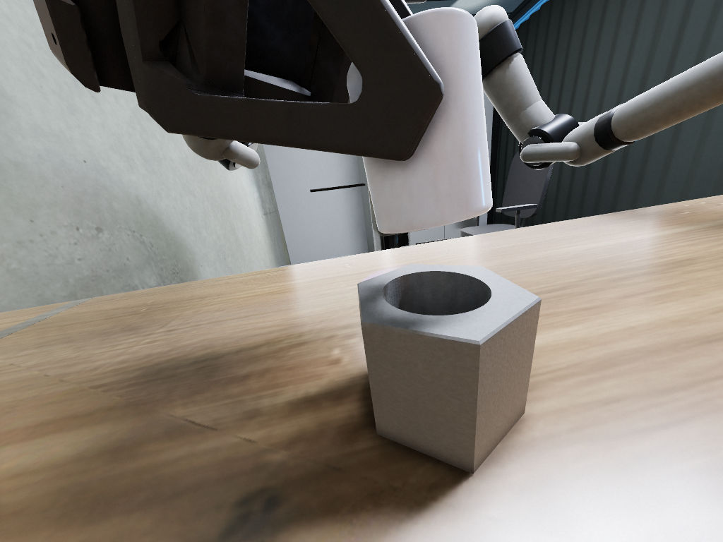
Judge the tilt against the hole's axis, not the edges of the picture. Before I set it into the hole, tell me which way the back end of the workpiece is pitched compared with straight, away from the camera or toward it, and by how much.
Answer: Away from the camera by 2°
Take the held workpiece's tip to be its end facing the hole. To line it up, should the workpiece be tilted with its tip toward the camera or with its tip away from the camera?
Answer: Tilt it 2° with its tip away from the camera.
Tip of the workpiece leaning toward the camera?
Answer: Yes
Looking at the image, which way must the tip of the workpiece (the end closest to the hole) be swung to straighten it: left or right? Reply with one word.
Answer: left
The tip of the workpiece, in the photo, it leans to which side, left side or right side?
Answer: right
